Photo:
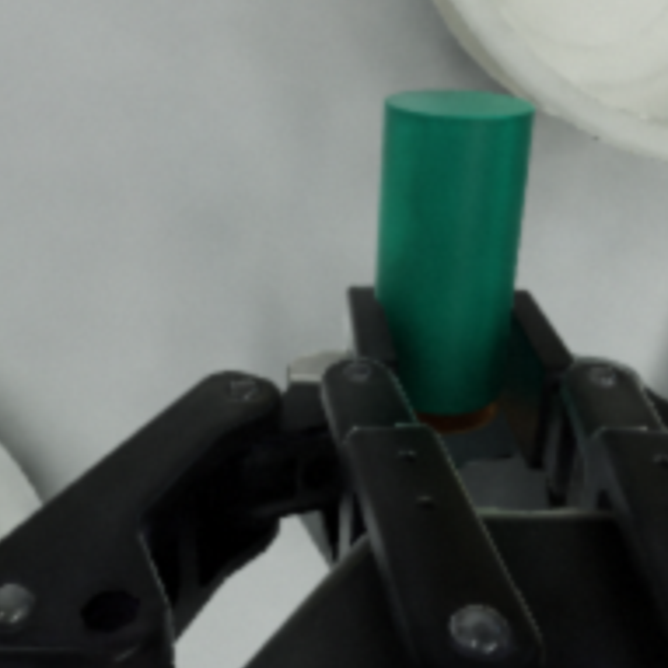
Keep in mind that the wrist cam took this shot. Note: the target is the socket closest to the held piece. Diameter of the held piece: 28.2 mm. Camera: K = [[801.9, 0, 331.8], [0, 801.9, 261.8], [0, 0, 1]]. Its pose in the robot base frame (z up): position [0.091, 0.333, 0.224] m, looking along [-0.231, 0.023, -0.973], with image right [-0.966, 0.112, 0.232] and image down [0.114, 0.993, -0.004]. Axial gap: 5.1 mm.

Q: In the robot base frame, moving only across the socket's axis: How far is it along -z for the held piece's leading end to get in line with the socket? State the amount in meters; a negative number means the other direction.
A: 0.0009

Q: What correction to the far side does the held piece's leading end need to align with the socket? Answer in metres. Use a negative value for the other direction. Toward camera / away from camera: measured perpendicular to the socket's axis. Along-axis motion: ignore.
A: 0.0002

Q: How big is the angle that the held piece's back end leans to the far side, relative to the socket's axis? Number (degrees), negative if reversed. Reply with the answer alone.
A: -5.8

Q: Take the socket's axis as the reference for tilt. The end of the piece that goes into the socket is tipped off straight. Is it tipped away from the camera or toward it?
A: away

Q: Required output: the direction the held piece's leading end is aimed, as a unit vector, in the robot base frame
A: [0.04, 0.93, -0.37]

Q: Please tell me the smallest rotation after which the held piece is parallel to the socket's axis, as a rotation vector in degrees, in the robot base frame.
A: [6, -1, -1]

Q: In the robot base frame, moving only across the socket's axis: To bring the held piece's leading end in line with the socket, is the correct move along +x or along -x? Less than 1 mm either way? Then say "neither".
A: +x

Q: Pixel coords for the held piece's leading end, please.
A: (436, 379)

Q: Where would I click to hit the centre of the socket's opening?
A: (425, 400)

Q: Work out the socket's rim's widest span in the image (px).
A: 135 px

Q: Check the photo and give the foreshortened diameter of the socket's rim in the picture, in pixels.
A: 59 px

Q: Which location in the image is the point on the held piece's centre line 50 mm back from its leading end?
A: (454, 151)

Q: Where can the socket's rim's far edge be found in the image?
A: (427, 373)

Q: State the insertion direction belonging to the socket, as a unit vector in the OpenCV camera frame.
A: [-0.02, 0.96, 0.28]

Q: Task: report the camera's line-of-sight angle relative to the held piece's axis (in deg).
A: 60.2°

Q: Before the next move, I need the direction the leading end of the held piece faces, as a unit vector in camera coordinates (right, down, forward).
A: [-0.02, 0.93, 0.37]

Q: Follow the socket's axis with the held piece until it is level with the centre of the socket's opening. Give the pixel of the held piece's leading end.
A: (434, 401)
